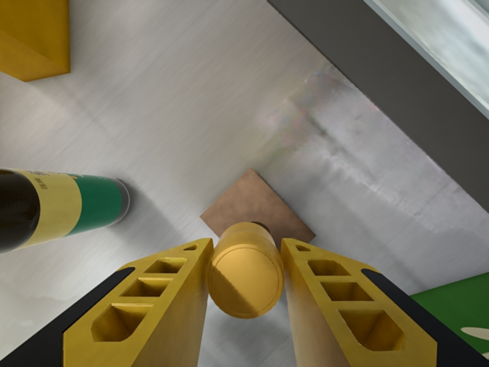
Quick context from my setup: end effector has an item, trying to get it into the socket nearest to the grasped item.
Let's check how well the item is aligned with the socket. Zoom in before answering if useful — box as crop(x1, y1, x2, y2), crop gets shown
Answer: crop(190, 170, 340, 320)
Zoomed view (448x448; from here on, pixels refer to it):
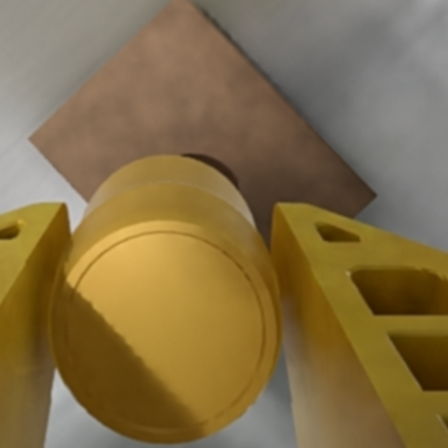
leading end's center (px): [167, 242]
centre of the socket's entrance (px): [192, 204]
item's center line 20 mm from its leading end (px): [166, 286]
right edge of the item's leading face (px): [255, 242]
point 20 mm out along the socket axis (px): [193, 221]
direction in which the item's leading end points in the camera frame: [0.02, 0.01, 1.00]
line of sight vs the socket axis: 15.0°
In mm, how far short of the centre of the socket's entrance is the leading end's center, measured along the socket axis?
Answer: Unclear from nearly end-on: roughly 83 to 106 mm. A side view would help.
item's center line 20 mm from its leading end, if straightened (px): [163, 284]
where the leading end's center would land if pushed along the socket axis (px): [176, 153]
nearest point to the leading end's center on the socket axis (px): [199, 339]
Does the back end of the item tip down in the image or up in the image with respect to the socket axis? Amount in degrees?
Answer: 1.0° down
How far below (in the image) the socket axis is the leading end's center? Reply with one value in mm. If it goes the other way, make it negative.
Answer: -18.5
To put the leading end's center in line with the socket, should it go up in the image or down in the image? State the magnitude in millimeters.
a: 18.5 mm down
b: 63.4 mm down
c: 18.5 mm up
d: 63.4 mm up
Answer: a
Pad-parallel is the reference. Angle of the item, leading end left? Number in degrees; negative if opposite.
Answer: 0.7
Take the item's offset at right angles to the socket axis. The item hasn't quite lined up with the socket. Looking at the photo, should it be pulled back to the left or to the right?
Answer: It should be pulled back to the right.
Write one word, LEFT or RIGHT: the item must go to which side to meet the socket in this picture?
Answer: RIGHT
